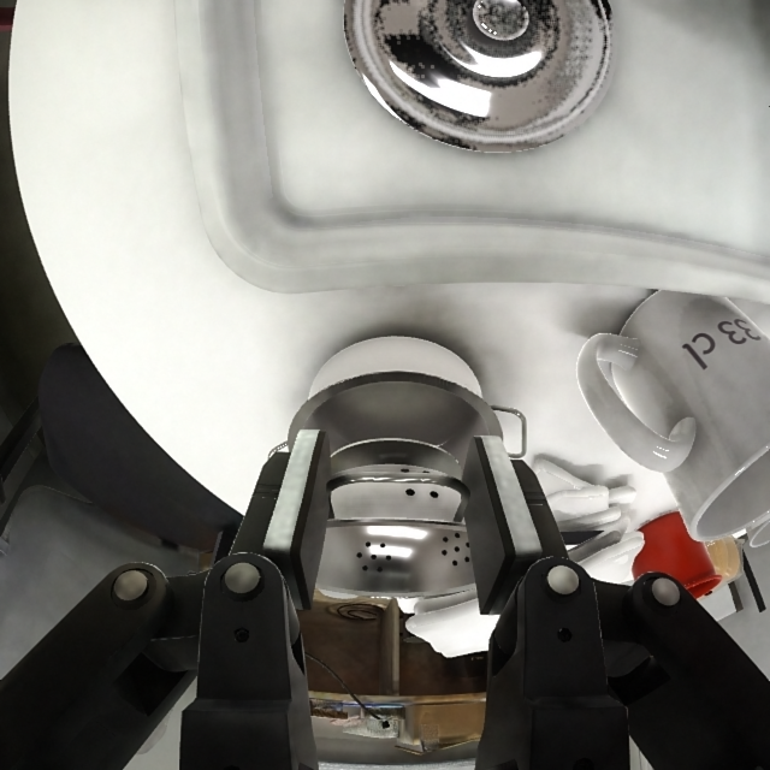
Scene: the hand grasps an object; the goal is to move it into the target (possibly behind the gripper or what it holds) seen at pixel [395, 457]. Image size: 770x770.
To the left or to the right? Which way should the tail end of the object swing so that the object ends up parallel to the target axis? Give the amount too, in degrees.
0°
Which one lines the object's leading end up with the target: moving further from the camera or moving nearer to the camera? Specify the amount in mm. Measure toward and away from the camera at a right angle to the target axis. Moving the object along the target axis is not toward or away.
10 mm further
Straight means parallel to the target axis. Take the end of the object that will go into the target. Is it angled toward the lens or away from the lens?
Toward the lens
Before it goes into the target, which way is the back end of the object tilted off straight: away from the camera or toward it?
The back end is tilted 8° away from the camera.
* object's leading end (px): (392, 476)
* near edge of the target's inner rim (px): (396, 381)
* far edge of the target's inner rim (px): (394, 508)
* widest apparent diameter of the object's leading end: 137 px
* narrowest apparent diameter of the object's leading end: 66 px
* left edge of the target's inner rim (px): (298, 455)
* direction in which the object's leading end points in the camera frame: [0.02, -0.74, 0.67]
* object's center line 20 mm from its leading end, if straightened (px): (391, 518)
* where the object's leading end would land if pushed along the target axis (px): (392, 442)
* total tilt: 8°
